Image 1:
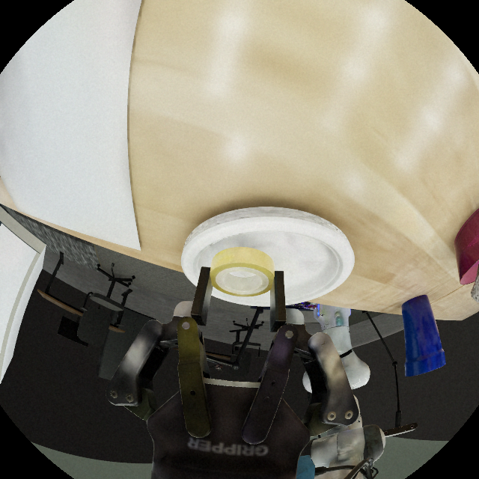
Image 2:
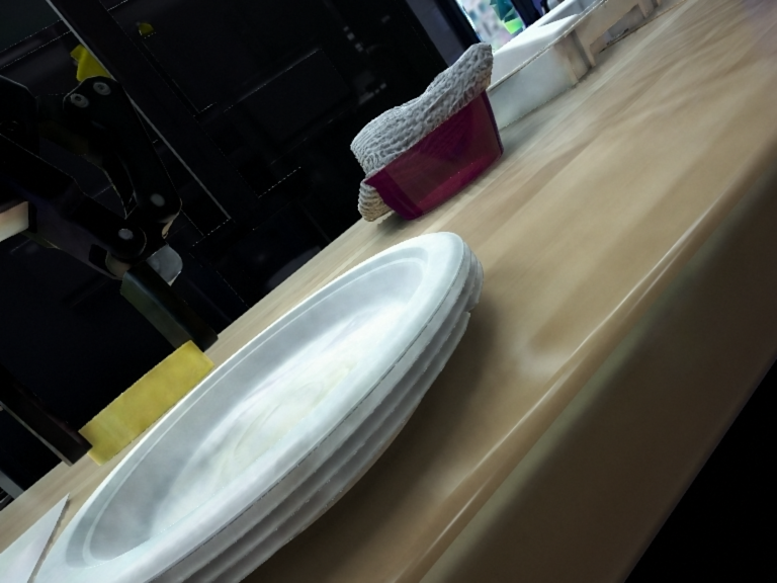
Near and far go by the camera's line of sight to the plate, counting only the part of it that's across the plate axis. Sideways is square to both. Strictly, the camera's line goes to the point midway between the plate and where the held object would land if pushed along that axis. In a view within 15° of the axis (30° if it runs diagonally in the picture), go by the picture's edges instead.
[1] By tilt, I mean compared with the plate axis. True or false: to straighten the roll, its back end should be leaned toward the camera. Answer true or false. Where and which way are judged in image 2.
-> true

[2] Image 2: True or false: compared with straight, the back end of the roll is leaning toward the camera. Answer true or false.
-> false

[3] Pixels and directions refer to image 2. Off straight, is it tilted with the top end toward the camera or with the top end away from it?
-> Top away

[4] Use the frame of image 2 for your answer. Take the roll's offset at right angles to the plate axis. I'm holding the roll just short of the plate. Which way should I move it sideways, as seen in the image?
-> Right.

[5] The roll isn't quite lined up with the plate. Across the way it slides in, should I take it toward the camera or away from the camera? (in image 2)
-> toward

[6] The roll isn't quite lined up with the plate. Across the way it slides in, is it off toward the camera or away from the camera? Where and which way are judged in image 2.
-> away

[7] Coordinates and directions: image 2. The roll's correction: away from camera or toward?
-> Toward the camera.
